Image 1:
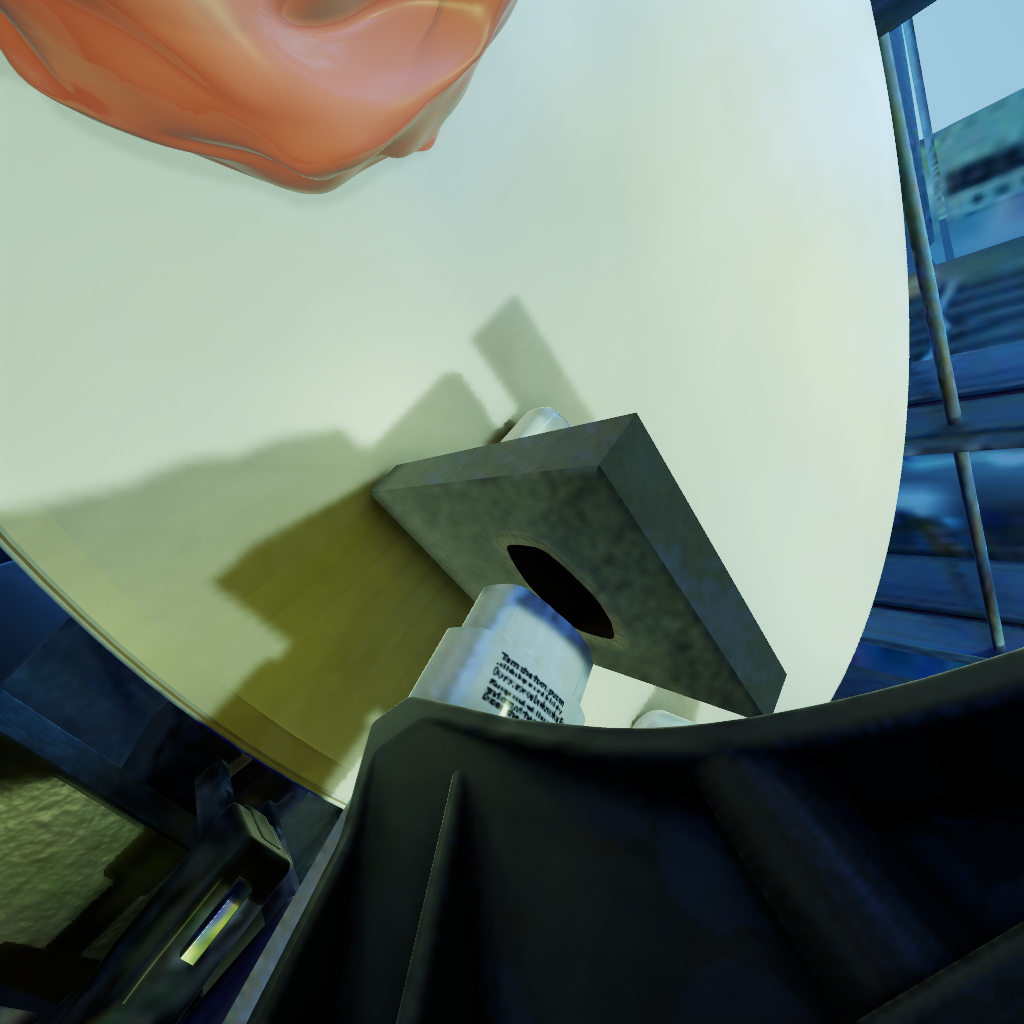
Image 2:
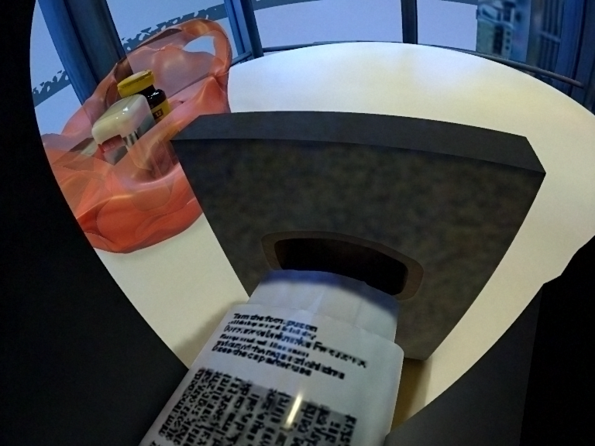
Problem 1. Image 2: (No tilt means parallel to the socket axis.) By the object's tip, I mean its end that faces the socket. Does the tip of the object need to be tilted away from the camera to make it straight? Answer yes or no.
no
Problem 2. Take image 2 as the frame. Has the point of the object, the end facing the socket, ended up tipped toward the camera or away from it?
Away from it
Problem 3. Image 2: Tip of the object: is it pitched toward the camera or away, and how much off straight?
Away, 12.8°
